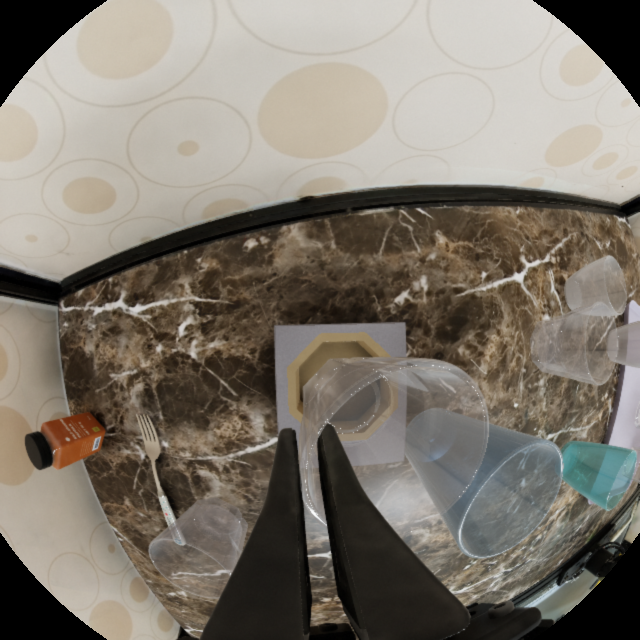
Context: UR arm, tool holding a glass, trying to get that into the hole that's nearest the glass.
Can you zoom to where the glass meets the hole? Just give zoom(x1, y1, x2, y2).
zoom(230, 300, 450, 520)
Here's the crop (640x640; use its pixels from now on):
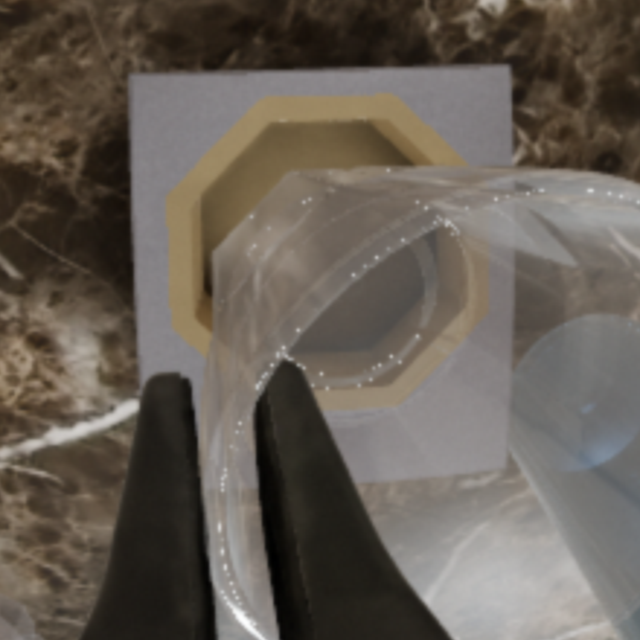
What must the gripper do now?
Tilt the glass's tail end 9 deg left and 5 deg up in the image, pivoting on its leading end. Shift the glass 2 mm left and 8 mm up in the image. Then slide it straight in.
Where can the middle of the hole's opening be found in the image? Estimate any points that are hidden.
[332, 258]
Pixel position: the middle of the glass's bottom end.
[343, 296]
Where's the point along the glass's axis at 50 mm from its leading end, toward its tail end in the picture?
[417, 374]
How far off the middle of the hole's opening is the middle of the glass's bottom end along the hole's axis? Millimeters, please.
Unclear when looking along the axis: roughly 0 to 14 mm. A side view would settle it.
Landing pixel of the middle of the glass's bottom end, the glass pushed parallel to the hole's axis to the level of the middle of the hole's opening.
[340, 290]
